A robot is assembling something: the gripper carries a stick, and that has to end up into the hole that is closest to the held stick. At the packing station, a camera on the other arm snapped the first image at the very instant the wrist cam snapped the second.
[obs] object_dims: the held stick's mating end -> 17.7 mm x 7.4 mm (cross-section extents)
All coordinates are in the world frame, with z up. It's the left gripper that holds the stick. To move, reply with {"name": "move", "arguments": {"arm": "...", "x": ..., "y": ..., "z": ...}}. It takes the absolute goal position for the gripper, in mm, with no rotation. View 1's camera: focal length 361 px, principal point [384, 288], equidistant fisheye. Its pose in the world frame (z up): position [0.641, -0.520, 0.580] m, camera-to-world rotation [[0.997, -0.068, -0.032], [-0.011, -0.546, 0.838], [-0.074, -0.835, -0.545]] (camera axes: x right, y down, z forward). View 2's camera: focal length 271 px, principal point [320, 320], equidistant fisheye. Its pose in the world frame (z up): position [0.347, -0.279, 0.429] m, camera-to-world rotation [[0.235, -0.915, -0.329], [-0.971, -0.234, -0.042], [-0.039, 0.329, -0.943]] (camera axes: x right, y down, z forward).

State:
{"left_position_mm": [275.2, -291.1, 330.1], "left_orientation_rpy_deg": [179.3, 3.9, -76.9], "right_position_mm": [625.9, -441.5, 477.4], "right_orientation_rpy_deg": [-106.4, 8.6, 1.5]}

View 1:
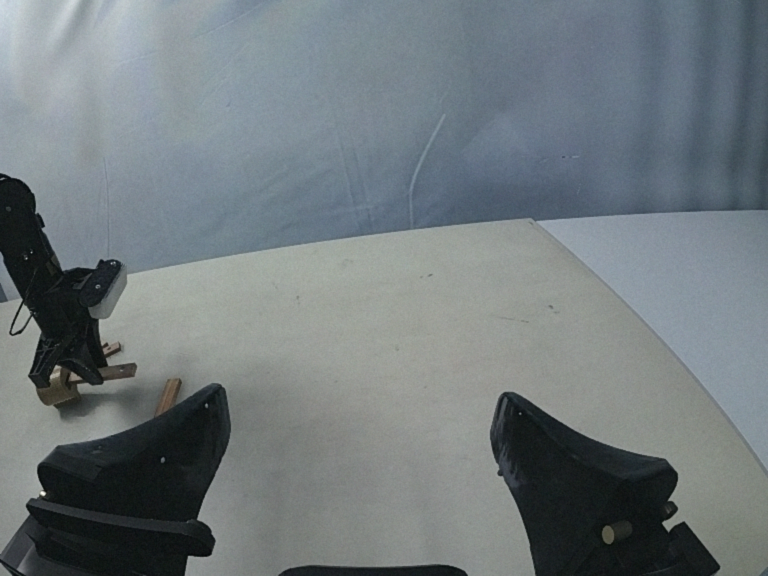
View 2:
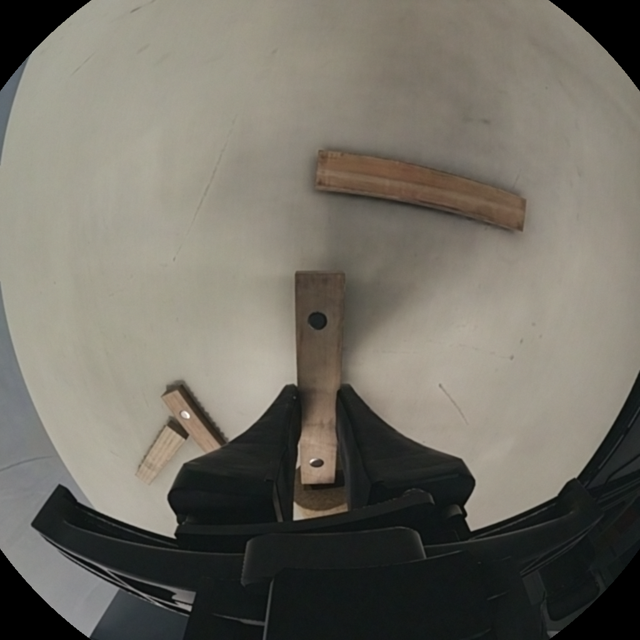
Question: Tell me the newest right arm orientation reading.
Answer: [-106.4, 8.6, 1.5]
